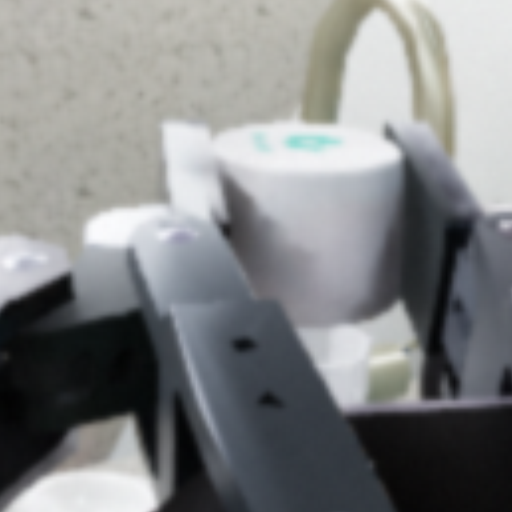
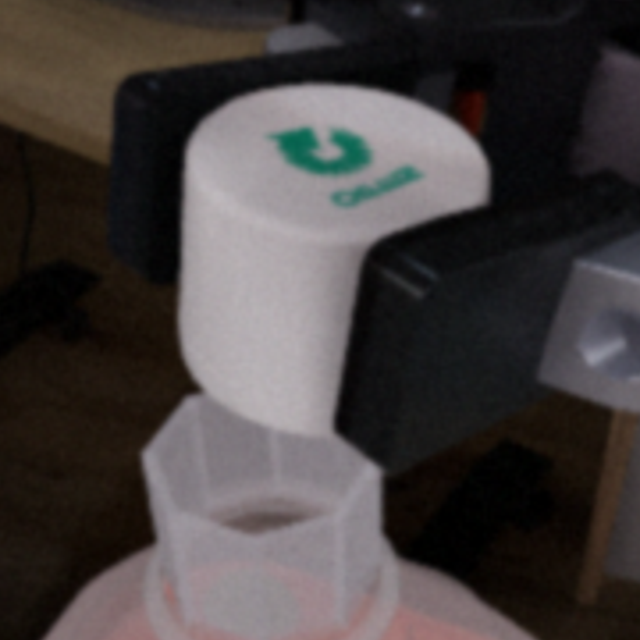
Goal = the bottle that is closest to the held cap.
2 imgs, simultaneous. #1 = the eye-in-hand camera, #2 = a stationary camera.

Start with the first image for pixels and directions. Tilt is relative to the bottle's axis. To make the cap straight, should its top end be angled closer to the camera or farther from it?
It should be angled farther from the camera.

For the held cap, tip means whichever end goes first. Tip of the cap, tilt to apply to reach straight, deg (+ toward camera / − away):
4°

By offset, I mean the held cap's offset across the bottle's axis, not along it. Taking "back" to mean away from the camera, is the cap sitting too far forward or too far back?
too far forward
